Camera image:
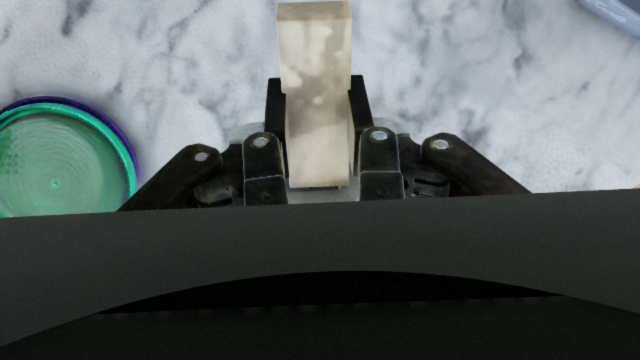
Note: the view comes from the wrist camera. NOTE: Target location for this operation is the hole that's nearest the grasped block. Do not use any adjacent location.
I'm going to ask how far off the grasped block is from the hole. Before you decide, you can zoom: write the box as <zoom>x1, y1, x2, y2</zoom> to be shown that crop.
<zoom>180, 0, 460, 280</zoom>
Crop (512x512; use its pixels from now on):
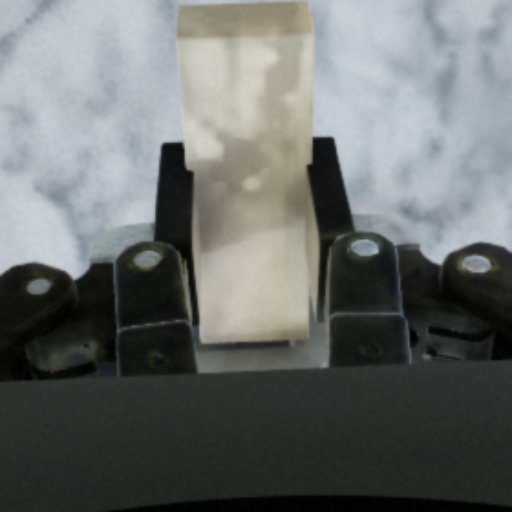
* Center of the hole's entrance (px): (236, 324)
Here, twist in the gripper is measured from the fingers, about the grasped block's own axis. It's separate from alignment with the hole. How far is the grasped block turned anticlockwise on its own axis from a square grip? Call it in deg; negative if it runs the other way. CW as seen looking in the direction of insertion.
-1
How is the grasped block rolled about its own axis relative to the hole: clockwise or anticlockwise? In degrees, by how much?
2° clockwise
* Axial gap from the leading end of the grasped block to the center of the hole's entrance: 1.2 mm
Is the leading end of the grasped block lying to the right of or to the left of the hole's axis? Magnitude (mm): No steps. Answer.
4.0 mm right
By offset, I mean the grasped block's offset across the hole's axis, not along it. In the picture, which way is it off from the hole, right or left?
right
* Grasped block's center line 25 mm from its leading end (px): (251, 237)
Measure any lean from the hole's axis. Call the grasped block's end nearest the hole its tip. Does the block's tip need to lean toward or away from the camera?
It needs to lean away from the camera.
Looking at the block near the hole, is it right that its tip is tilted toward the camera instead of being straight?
Yes
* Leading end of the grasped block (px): (253, 321)
